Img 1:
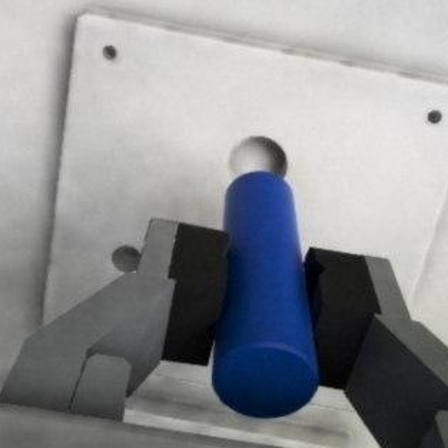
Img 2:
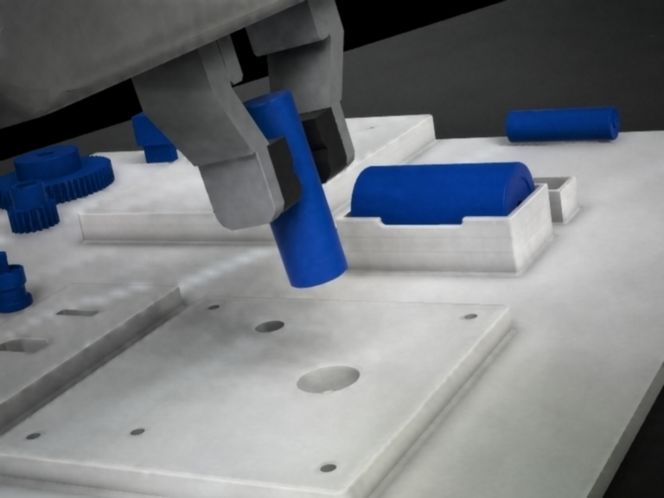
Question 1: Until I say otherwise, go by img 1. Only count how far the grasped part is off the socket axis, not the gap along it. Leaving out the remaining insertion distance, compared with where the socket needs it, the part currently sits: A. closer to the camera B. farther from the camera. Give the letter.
A
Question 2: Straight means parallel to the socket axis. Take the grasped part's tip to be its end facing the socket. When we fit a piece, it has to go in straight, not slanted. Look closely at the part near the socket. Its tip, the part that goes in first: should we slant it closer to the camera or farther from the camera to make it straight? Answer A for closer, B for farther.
B
